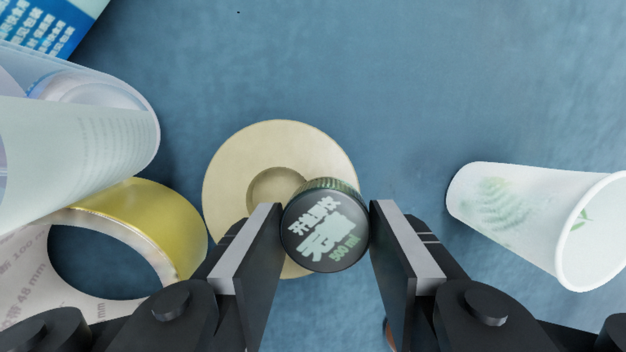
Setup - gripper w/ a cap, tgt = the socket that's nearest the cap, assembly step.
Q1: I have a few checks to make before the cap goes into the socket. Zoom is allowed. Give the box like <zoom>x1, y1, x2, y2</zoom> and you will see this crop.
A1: <zoom>230, 80, 490, 340</zoom>
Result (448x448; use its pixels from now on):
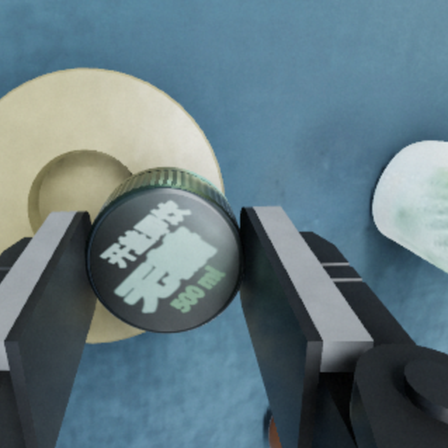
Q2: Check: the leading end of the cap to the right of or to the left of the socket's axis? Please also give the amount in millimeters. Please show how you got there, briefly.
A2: Leading end at (166, 233), socket at (85, 208)
Gap along the axis ≈ 18.6 mm
Pushed straight in, it lands at (166, 218)
Its miss has a component of 81.5 px to the right
Scale that way ≈ 3.63 px/mm
Offset = 81.5 / 3.63 = 22.5 mm
So: right, 22.5 mm
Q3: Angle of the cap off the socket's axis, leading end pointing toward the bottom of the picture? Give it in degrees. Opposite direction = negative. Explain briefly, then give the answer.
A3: Leading end at (166, 233)
10 mm back along its center line: (166, 252)
If it were straight, that would be at (166, 244)
The difference has a component of 8.2 px toward the bottom of the picture
At about 4.97 px/mm, that's 8.2 / 4.97 = 1.6 mm
Its rear end leans asin(1.6 / 10) = 9° that way, so its leading end points toward the top of the picture
So: -9
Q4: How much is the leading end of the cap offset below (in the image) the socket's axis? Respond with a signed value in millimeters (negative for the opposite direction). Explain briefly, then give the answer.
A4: Leading end at (166, 233), socket at (85, 208)
Gap along the axis ≈ 18.6 mm
Pushed straight in, it lands at (166, 218)
Its miss has a component of 8.9 px toward the bottom of the picture
Scale that way ≈ 3.62 px/mm
Offset = 8.9 / 3.62 = 2.5 mm
So: 2.5
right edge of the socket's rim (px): (143, 208)
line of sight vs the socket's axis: 15°
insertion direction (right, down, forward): [0.06, -0.05, 1.00]
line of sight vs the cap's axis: 22°
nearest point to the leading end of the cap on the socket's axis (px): (67, 221)
